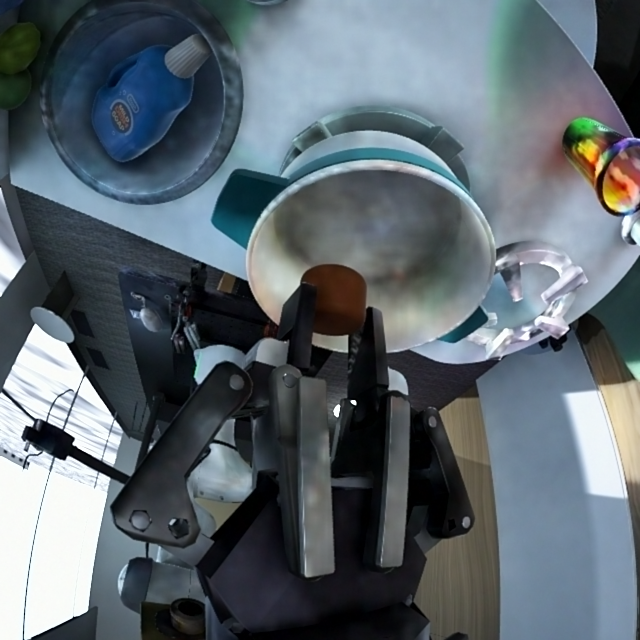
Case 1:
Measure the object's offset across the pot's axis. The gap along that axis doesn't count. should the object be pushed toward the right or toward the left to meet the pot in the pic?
toward the right
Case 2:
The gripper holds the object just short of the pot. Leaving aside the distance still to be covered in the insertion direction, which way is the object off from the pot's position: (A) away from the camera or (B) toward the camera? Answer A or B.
B
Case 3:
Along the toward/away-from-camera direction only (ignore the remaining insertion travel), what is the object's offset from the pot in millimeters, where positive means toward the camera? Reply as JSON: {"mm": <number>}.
{"mm": 6.3}
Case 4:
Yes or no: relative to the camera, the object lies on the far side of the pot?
No
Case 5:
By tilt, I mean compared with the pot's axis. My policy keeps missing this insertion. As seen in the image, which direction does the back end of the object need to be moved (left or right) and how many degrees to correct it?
Right, 4.4 degrees
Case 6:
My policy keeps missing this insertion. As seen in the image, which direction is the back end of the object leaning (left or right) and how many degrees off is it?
Left, 4.4 degrees
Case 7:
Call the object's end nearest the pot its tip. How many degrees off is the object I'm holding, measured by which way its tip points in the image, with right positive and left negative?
4.4°
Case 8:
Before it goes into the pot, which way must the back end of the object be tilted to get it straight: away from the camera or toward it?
The back end must be tilted 14.5° toward the camera.
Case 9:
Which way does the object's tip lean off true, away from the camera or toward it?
Toward
